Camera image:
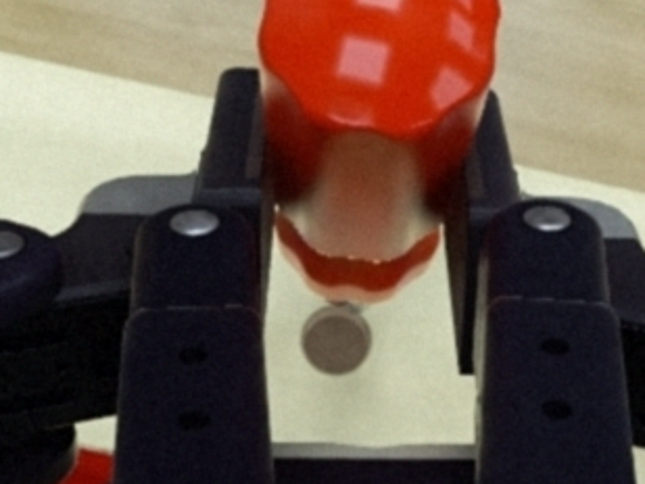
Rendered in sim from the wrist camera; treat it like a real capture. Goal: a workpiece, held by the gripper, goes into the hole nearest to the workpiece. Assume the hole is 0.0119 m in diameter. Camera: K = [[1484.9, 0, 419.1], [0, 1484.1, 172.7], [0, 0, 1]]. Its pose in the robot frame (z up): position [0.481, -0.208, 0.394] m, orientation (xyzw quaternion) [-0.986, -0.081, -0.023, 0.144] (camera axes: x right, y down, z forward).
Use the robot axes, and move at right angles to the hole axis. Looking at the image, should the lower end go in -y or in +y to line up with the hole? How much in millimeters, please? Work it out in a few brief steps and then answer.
Move right ≈ -2.5 mm, along [0.99, 0.15, 0.00]
Move down in the image ≈ 7.1 mm, along [0.15, -0.99, 0.00]
y: -2.5 × 0.15 + 7.1 × -0.99 = -7.4 mm
Final answer: -y, 7.4 mm

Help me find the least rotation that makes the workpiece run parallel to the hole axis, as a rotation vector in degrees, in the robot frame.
[1, 0, 0]

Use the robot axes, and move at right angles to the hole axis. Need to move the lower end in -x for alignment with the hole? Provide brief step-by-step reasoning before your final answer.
Move right ≈ -2.5 mm, along [0.99, 0.15, 0.00]
Move down in the image ≈ 7.1 mm, along [0.15, -0.99, 0.00]
x: -2.5 × 0.99 + 7.1 × 0.15 = -1.4 mm
Final answer: Yes

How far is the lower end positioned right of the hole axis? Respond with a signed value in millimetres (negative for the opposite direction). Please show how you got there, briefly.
Lower end at (350, 299), hole at (336, 339)
Gap along the axis ≈ 2.2 mm
Pushed straight in, it lands at (350, 301)
Its miss has a component of 13.5 px right
Scale that way ≈ 5.42 px/mm
Offset = 13.5 / 5.42 = 2.5 mm
Final answer: 2.5

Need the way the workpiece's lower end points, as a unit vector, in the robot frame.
[0.00, -0.02, -1.00]

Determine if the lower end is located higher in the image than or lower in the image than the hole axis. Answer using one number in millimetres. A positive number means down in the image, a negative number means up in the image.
-7.1

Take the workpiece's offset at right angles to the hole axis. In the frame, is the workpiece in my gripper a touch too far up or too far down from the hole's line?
up

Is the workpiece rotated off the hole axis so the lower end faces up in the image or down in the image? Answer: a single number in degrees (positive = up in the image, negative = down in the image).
-1

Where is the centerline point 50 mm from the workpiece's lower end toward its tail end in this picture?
(358, 228)

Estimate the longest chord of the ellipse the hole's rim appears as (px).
66 px

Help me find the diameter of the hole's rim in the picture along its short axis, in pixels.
65 px

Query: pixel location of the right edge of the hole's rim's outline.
(369, 340)

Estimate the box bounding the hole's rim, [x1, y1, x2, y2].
[303, 307, 368, 372]

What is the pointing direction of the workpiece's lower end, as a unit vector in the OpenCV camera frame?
[-0.07, 0.30, 0.95]

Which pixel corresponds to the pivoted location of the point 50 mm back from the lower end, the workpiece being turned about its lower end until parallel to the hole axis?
(358, 234)
